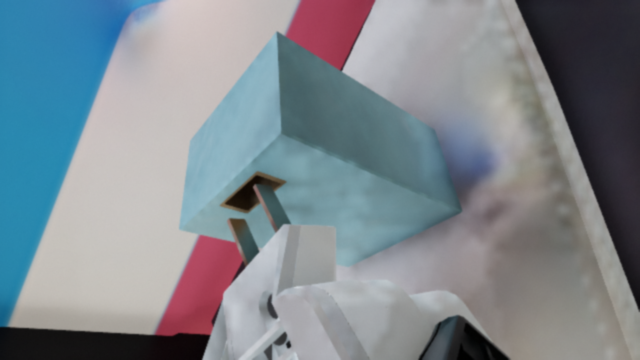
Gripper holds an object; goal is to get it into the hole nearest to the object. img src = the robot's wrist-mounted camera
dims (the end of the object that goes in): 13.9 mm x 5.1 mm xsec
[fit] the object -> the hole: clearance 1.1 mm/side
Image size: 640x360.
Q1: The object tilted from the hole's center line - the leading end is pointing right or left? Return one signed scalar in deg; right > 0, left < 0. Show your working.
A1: Leading end at [248, 203]
30 mm back along its center line: [300, 314]
If it were straight, that would be at [246, 331]
The difference has a component of 53.7 px right
At about 4.95 px/mm, that's 53.7 / 4.95 = 10.8 mm
Its tail end leans asin(10.8 / 30) = 21° that way, so its leading end points left
Answer: -21

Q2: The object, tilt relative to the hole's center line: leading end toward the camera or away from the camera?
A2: away

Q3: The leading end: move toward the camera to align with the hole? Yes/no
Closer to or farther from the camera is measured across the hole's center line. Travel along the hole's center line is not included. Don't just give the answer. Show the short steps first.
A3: Leading end at [248, 203], hole at [251, 194]
Gap along the axis ≈ 4.1 mm
Pushed straight in, it lands at [248, 189]
Its miss has a component of 4.7 px toward the camera
Scale that way ≈ 2.08 px/mm
Offset = 4.7 / 2.08 = 2.3 mm
Answer: no

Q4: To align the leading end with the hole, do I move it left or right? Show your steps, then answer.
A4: Leading end at [248, 203], hole at [251, 194]
Gap along the axis ≈ 4.1 mm
Pushed straight in, it lands at [248, 189]
Its miss has a component of 3.2 px left
Scale that way ≈ 3.99 px/mm
Offset = 3.2 / 3.99 = 0.8 mm
Answer: right

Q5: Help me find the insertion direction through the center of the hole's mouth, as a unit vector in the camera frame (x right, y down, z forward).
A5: [-0.09, -0.83, 0.55]

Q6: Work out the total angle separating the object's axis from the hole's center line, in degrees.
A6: 22°

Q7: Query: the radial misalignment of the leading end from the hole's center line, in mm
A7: 2.4 mm
